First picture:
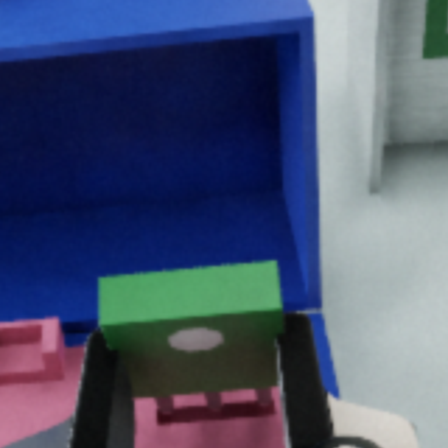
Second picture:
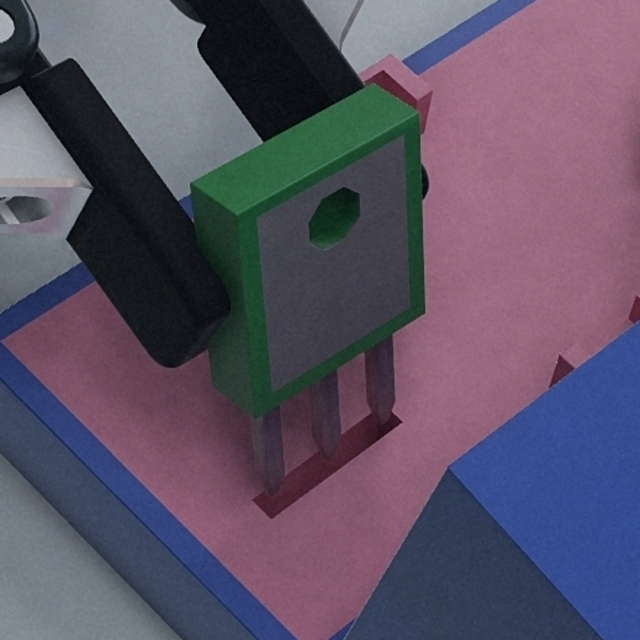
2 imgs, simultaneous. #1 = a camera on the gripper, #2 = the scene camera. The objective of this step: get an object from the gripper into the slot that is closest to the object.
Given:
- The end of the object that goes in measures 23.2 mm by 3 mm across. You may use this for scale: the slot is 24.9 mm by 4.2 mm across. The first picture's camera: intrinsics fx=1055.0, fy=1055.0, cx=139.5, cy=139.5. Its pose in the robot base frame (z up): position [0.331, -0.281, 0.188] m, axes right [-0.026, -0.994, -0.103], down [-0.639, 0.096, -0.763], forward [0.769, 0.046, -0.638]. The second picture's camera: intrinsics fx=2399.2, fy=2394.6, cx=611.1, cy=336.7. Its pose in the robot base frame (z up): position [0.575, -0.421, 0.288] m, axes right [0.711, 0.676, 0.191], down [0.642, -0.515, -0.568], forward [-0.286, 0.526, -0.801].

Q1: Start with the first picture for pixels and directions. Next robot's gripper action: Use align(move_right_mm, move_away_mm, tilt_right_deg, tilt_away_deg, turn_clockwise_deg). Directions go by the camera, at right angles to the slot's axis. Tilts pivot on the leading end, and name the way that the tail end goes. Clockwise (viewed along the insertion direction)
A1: align(-0.3, -0.1, 3, 15, -2)

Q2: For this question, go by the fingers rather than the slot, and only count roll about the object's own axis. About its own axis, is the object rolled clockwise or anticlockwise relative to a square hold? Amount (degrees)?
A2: Anticlockwise, 0.6°
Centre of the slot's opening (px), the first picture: (215, 412)
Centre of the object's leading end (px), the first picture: (216, 407)
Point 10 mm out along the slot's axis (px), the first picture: (213, 382)
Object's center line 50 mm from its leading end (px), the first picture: (191, 302)
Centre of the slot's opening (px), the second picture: (328, 460)
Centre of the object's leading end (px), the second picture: (328, 456)
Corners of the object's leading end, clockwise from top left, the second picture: (263, 492), (382, 415), (391, 422), (272, 499)
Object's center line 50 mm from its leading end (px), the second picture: (308, 171)
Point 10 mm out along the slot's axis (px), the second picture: (335, 421)
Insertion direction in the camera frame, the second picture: [-0.19, 0.57, 0.80]
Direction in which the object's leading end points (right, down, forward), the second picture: [-0.03, 0.74, 0.67]
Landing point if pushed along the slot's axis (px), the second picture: (327, 462)
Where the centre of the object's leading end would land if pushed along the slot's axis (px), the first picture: (217, 411)
